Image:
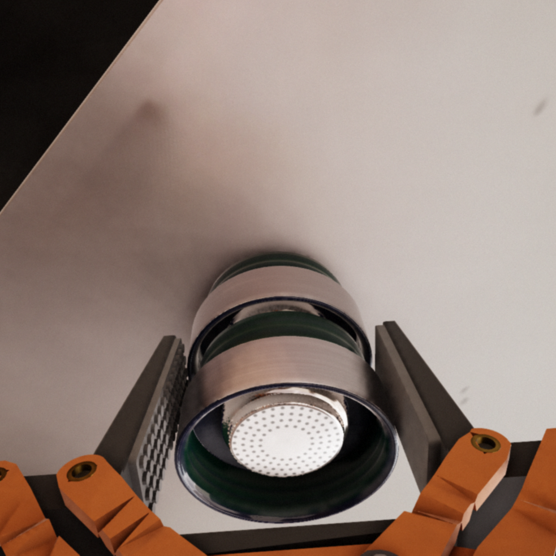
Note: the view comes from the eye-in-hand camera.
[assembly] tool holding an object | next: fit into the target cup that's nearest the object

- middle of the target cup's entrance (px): [280, 371]
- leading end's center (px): [282, 373]
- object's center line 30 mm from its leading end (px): [286, 442]
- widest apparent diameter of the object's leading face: 162 px
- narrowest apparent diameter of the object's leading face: 116 px
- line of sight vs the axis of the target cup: 45°
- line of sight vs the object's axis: 46°
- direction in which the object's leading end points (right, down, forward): [-0.05, -0.55, 0.83]
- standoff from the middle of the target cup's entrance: 1 mm
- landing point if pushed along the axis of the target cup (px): [282, 371]
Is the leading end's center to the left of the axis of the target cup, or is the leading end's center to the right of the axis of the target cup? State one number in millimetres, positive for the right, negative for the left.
1
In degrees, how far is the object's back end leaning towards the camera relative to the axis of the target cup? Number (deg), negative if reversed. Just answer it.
-1
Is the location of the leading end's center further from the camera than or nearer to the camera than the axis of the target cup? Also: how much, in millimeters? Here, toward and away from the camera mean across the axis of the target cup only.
0 mm
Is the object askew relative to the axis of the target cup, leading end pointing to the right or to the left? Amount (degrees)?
right, 1°
